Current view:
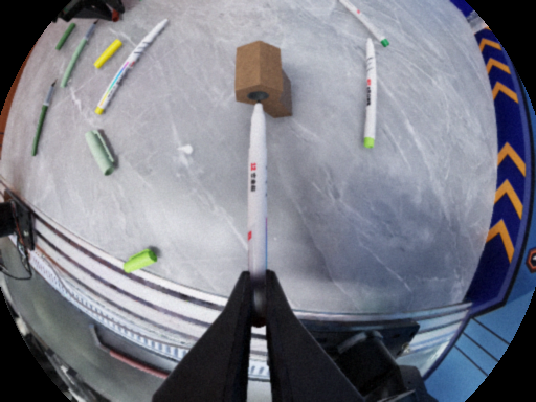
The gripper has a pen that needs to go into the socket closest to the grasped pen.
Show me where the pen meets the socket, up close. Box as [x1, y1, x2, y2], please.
[210, 60, 320, 170]
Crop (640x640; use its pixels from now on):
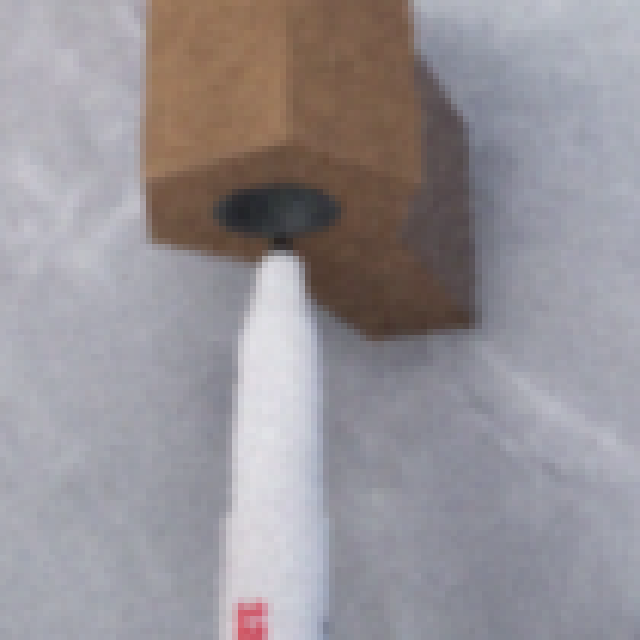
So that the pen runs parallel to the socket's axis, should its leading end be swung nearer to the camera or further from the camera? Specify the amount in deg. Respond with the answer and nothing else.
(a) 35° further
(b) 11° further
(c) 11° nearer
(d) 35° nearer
c
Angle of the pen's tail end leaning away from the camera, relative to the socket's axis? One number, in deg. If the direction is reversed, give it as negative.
-11
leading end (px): [281, 234]
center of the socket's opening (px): [277, 212]
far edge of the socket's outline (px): [278, 233]
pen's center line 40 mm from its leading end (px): [275, 586]
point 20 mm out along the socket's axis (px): [280, 389]
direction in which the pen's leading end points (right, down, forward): [0.00, -1.00, 0.10]
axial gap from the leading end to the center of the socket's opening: 1 mm
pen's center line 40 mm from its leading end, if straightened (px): [287, 602]
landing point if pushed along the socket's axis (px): [281, 223]
